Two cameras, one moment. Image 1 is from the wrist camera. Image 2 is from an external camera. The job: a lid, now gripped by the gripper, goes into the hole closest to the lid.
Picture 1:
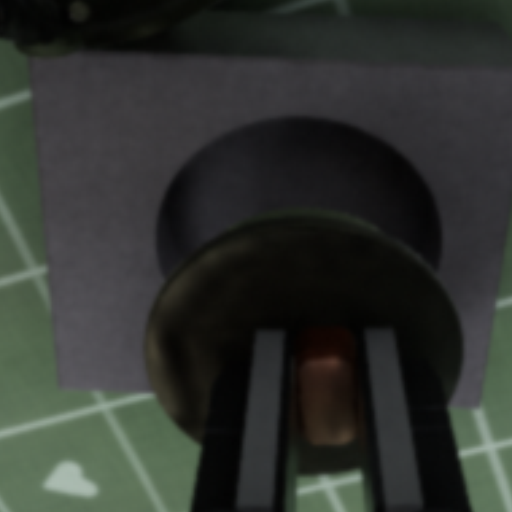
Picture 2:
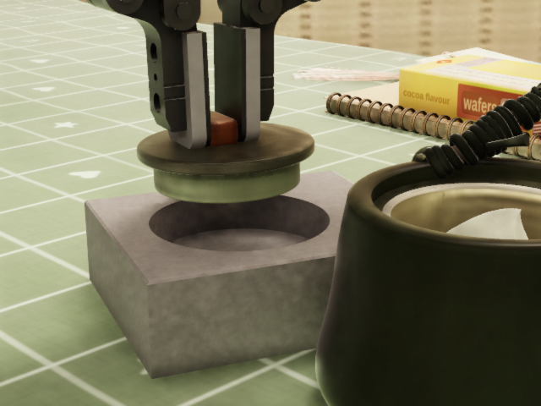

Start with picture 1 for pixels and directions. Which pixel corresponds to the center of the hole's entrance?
(298, 247)
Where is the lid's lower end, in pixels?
(302, 311)
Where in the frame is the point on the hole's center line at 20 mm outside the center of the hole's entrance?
(297, 307)
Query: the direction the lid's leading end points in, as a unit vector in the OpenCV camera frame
[0.02, -0.38, 0.92]
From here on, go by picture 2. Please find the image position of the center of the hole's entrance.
(239, 219)
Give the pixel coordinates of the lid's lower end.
(227, 182)
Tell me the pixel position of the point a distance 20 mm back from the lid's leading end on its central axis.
(224, 124)
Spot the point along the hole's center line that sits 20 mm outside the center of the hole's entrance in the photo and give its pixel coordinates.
(238, 161)
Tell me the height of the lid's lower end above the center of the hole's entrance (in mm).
11.0 mm
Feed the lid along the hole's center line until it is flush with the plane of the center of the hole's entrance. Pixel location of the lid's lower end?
(228, 213)
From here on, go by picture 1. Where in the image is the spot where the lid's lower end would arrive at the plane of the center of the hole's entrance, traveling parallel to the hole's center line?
(302, 278)
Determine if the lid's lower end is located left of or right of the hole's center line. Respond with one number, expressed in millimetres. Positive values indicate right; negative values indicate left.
+1.1
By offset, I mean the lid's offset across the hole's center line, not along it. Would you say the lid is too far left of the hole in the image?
No
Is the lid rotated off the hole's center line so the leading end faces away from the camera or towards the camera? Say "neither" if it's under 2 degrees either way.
neither
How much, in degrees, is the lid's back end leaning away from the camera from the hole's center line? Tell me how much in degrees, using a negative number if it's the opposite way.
+1
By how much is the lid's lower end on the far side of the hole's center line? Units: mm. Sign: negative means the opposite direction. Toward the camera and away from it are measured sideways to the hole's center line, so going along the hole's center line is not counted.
+7.8
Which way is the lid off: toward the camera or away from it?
Away from the camera, 7.8 mm.
